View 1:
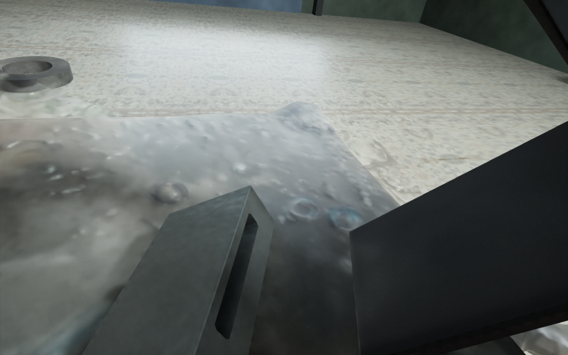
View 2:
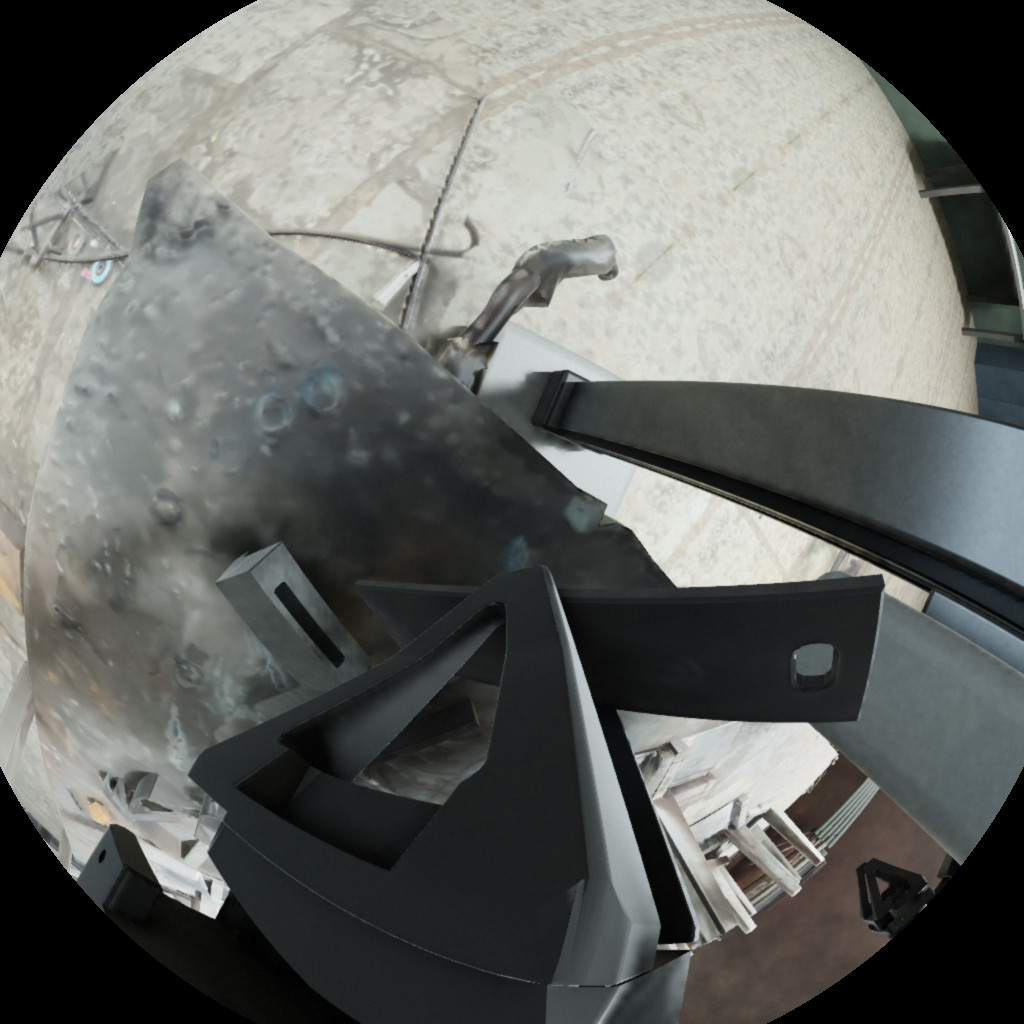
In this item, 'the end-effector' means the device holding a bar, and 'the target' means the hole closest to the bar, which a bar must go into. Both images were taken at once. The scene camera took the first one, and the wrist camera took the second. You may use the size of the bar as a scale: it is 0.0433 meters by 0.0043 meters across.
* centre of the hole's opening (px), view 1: [240, 265]
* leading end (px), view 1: [355, 289]
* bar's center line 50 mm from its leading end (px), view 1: [556, 207]
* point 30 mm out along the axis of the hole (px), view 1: [325, 244]
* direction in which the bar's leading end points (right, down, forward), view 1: [-0.74, 0.50, 0.45]
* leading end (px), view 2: [386, 624]
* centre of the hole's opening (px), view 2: [310, 627]
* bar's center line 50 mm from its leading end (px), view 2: [473, 641]
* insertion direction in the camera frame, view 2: [-0.87, 0.25, 0.43]
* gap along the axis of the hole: 35.3 mm
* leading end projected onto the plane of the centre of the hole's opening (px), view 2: [335, 628]
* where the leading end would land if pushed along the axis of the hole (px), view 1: [249, 309]
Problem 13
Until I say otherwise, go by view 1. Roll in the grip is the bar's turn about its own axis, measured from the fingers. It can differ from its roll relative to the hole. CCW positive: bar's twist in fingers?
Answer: -2°
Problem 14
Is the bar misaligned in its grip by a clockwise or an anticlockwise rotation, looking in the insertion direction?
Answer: Clockwise
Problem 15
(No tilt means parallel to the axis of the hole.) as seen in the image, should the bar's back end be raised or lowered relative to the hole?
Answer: it should be lowered.
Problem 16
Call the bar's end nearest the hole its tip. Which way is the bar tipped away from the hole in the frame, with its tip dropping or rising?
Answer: dropping
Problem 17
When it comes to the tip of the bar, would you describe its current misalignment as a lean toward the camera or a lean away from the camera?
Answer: Away
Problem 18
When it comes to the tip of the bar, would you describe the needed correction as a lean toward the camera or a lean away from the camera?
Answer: Toward
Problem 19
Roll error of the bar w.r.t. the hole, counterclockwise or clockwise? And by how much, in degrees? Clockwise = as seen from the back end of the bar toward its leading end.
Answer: clockwise, 1°
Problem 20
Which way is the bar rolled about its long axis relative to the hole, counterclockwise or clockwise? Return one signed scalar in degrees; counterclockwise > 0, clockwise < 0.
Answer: -1
